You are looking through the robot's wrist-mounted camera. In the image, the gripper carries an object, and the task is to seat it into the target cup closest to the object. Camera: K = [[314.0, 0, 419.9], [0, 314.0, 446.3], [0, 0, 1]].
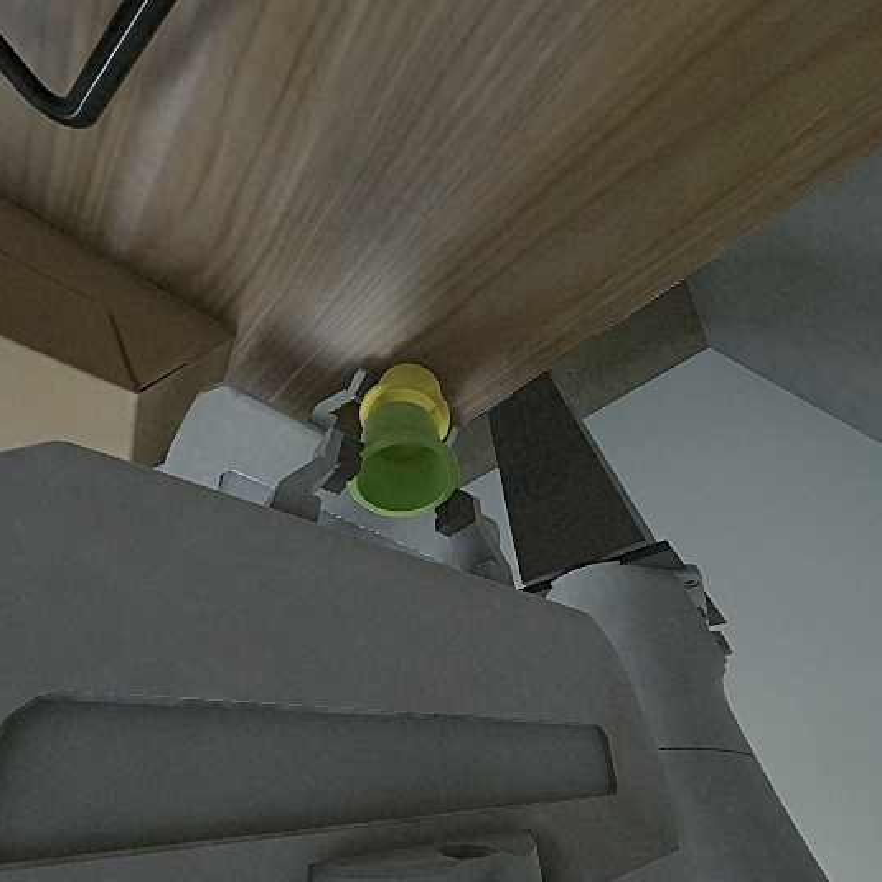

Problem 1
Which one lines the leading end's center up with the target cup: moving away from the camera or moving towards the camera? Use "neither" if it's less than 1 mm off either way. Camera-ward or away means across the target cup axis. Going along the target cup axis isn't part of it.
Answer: away

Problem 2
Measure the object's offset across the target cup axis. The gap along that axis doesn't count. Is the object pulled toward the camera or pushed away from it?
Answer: pulled

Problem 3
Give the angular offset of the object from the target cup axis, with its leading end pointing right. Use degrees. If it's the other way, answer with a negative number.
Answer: -9

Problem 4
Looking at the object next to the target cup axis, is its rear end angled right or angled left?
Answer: right

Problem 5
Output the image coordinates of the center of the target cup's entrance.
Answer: [404, 421]

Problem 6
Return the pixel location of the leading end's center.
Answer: [399, 432]

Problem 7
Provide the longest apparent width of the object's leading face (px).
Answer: 74 px

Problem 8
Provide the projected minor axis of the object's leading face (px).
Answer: 60 px

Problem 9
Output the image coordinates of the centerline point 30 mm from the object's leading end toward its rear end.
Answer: [403, 469]

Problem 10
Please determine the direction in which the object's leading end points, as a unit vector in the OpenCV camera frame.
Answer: [-0.10, -0.61, 0.78]

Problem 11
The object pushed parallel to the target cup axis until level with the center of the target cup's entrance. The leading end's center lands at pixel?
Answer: [403, 411]

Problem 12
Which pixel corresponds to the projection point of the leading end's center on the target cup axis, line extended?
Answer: [400, 443]

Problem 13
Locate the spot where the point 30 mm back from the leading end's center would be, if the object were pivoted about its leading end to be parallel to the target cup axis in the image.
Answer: [393, 470]

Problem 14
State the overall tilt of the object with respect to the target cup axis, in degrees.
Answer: 9°
